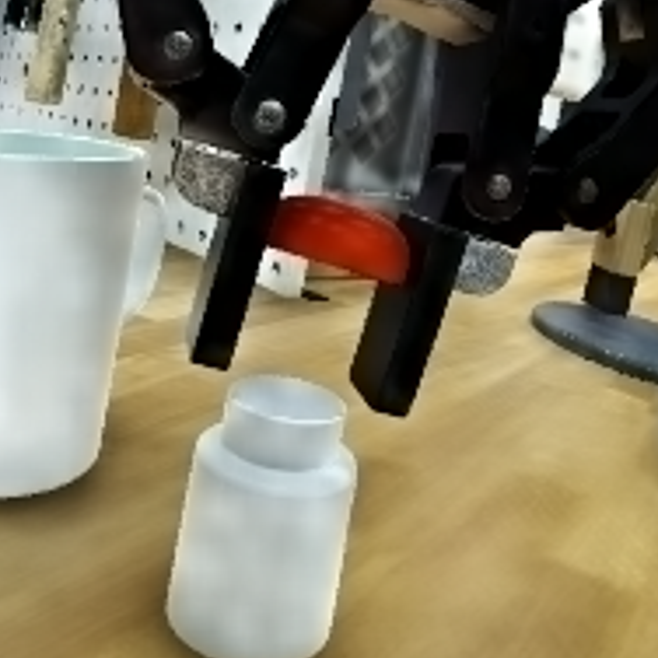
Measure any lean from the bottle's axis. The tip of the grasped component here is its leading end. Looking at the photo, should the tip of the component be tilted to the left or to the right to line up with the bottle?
To the right.
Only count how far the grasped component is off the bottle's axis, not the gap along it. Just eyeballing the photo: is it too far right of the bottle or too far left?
It's too far right.
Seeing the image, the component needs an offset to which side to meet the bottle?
The left
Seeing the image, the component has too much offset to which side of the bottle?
The right
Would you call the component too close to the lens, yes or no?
No
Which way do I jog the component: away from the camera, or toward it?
toward
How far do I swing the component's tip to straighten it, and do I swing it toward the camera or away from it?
10°, away from the camera
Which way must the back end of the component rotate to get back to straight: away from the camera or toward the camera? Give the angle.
Toward the camera, 10°
